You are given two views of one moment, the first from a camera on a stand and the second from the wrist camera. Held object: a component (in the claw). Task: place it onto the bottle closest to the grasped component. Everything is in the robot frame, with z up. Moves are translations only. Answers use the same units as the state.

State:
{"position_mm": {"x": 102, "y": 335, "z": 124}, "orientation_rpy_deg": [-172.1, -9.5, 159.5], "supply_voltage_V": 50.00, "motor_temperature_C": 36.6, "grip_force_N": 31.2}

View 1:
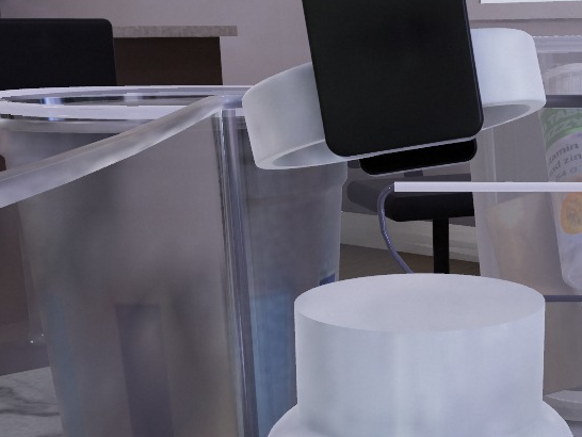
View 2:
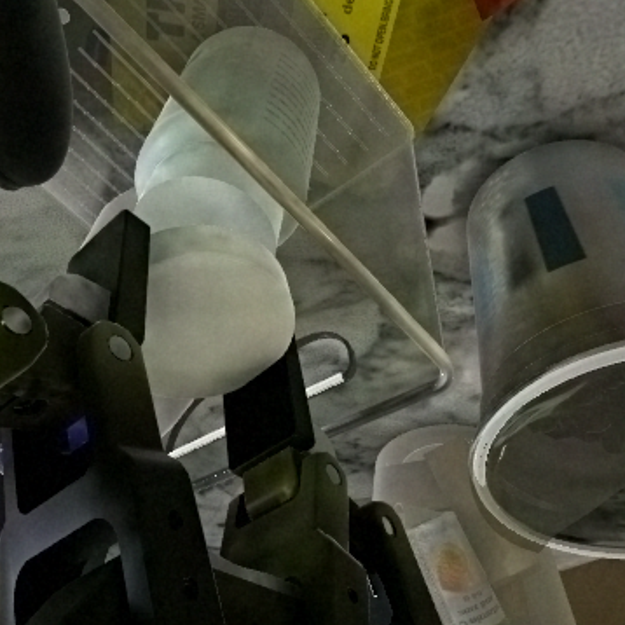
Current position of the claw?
{"x": 102, "y": 335, "z": 124}
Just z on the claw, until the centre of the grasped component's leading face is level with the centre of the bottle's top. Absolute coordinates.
{"x": 102, "y": 335, "z": 98}
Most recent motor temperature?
36.6 C
